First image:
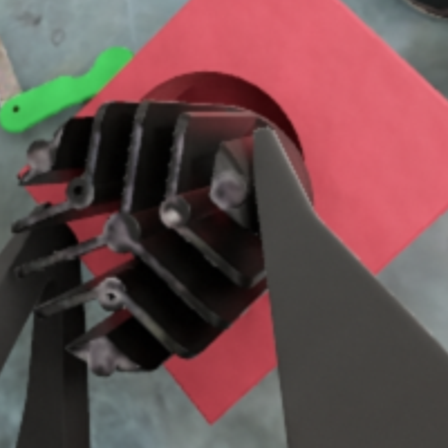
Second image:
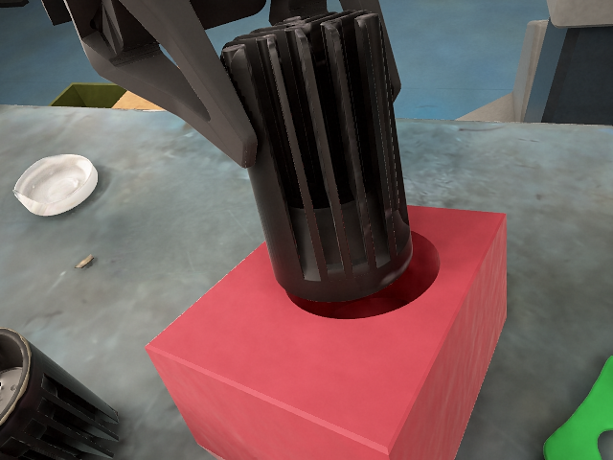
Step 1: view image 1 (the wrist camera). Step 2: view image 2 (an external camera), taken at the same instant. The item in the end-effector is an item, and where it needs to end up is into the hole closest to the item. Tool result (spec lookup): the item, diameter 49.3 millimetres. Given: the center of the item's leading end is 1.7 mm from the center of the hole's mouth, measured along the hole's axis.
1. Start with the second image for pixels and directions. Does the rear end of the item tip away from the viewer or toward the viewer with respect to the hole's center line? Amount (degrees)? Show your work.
Leading end at (341, 254)
50 mm back along its center line: (314, 118)
If it were straight, that would be at (310, 116)
The difference has a component of 2.4 px toward the viewer
At about 0.89 px/mm, that's 2.4 / 0.89 = 2.7 mm
Its rear end leans asin(2.7 / 50) = 3° that way, so its leading end points away from the viewer
=> toward, 3°
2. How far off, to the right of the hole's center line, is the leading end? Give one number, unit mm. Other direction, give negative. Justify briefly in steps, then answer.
Leading end at (341, 254), hole at (359, 265)
Gap along the axis ≈ 1.7 mm
Pushed straight in, it lands at (342, 258)
Its miss has a component of 15.2 px to the left
Scale that way ≈ 2.88 px/mm
Offset = 15.2 / 2.88 = 5.3 mm
=> -5.3
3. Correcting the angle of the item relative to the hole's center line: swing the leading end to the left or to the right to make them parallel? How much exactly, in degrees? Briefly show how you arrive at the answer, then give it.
Leading end at (341, 254)
50 mm back along its center line: (314, 118)
If it were straight, that would be at (310, 116)
The difference has a component of 3.9 px to the right
At about 3.38 px/mm, that's 3.9 / 3.38 = 1.2 mm
Its rear end leans asin(1.2 / 50) = 1° that way, so its leading end points to the left
=> right, 1°
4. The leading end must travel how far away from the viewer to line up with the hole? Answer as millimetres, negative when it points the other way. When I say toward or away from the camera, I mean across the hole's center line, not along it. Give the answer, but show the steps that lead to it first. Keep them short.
The second image: leading end at (341, 254), hole at (359, 265)
The first image: leading end at (219, 198), hole at (205, 169)
Let g be the gap along the axis, d the offset away from the second image's camera, and s the offset to the right in the second image
s ≈ -5.3 mm
In the second image it looks 5.0 mm out along the axis: 0.82 g + 0.57 d + 0.01 s = 5.0
In the first image it looks 8.3 mm across the axis (down is positive): 0.82 d - 0.57 s = 8.3
Solving: g = 1.7 mm, d = 6.4 mm
=> -6.4
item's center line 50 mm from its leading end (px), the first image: (164, 217)
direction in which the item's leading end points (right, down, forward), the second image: [0.20, 0.83, 0.53]
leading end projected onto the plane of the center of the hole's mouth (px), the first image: (220, 197)
